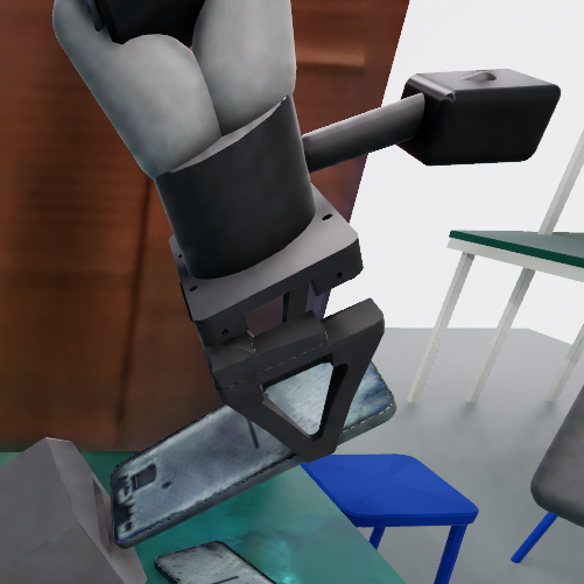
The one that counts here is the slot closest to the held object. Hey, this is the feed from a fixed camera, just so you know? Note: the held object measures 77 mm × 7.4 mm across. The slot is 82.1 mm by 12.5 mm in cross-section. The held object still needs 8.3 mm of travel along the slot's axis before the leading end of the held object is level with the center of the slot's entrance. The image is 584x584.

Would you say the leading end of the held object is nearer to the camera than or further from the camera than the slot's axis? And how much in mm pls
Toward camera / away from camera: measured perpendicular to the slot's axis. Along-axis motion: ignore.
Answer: Can't tell exactly from this view: probably between 3.0 mm nearer and 13.0 mm further. I'd look again from closer, or from another side.
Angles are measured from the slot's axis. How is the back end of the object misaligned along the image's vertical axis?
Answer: Tilted down
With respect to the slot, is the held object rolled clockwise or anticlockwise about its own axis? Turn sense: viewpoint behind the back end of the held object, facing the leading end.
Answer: Anticlockwise
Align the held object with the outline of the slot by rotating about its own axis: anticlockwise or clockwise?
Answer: Clockwise
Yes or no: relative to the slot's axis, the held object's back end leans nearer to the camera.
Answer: Yes
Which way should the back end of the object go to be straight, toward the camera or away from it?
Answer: Away from the camera, by 9°.
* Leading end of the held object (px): (113, 509)
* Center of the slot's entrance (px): (101, 514)
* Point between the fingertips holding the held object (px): (300, 414)
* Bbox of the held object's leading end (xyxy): [109, 472, 118, 548]
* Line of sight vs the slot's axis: 78°
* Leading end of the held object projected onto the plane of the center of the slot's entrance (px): (102, 515)
